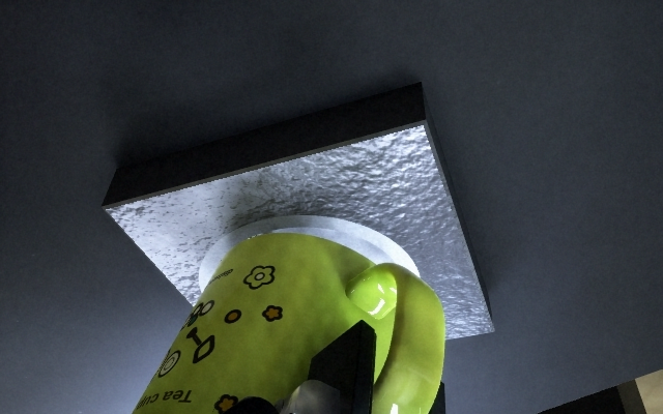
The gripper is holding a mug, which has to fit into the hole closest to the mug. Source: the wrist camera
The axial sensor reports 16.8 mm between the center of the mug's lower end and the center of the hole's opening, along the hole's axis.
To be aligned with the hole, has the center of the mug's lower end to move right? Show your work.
Leading end at (312, 305), hole at (309, 291)
Gap along the axis ≈ 16.8 mm
Pushed straight in, it lands at (314, 273)
Its miss has a component of 3.9 px right
Scale that way ≈ 2.28 px/mm
Offset = 3.9 / 2.28 = 1.7 mm
Answer: no

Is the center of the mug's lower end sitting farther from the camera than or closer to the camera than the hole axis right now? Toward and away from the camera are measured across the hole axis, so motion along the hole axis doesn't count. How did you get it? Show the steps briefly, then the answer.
Leading end at (312, 305), hole at (309, 291)
Gap along the axis ≈ 16.8 mm
Pushed straight in, it lands at (314, 273)
Its miss has a component of 17.8 px closer to the camera
Scale that way ≈ 1.38 px/mm
Offset = 17.8 / 1.38 = 12.9 mm
Answer: closer

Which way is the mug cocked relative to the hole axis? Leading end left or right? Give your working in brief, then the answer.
Leading end at (312, 305)
30 mm back along its center line: (289, 366)
If it were straight, that would be at (308, 371)
The difference has a component of 19.1 px left
At about 2.66 px/mm, that's 19.1 / 2.66 = 7.2 mm
Its rear end leans asin(7.2 / 30) = 14° that way, so its leading end points right
Answer: right

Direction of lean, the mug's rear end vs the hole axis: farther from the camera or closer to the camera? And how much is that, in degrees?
closer, 3 degrees

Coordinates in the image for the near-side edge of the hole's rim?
(313, 227)

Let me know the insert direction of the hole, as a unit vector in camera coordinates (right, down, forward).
[0.03, -0.72, 0.70]

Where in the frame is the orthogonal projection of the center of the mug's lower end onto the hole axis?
(307, 323)
